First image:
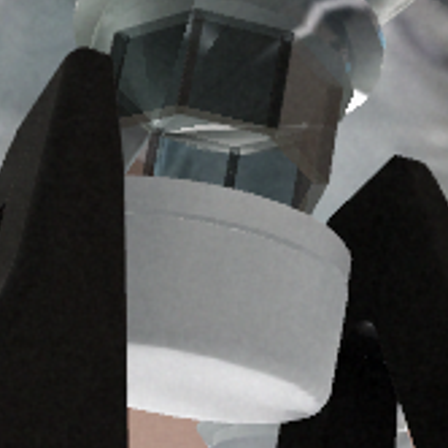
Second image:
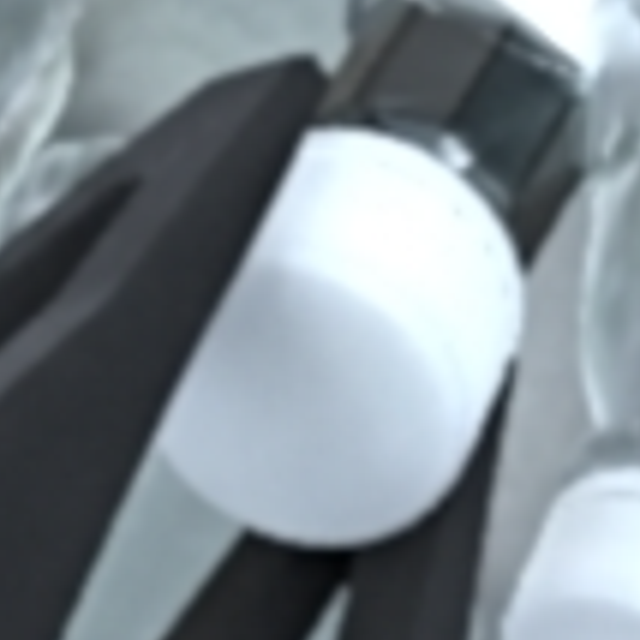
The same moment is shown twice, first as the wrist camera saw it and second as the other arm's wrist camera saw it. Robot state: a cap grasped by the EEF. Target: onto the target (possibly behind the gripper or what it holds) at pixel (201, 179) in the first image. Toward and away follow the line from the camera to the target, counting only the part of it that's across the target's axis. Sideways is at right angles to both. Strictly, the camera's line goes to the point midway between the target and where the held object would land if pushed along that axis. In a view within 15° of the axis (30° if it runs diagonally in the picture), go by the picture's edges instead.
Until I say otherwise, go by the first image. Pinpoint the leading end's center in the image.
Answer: (192, 231)
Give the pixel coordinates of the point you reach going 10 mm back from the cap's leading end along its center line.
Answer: (173, 338)
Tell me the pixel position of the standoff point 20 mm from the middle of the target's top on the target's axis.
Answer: (165, 372)
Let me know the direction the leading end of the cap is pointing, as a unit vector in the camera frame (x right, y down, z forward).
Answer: [0.20, -0.94, 0.26]
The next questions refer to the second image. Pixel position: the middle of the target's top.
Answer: (409, 205)
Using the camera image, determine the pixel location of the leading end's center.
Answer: (361, 278)
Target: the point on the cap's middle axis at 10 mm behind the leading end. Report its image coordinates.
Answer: (314, 370)
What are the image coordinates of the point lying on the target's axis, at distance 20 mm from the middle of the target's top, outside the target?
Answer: (291, 413)
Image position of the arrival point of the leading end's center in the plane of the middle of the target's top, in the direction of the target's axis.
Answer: (399, 213)
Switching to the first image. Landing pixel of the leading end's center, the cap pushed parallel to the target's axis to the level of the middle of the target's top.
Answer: (203, 170)
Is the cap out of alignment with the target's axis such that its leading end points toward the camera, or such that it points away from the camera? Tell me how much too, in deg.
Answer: 12° toward
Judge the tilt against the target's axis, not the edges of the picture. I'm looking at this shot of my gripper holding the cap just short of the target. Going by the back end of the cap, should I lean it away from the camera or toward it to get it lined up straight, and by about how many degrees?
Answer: Toward the camera, 12°
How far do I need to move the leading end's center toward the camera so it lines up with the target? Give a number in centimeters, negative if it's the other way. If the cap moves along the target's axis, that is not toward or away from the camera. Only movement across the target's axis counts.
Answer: -0.16
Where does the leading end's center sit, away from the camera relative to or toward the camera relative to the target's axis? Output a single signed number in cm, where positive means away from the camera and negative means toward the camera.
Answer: -0.16
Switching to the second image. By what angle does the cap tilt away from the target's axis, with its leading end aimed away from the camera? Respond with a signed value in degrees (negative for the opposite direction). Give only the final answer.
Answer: 12
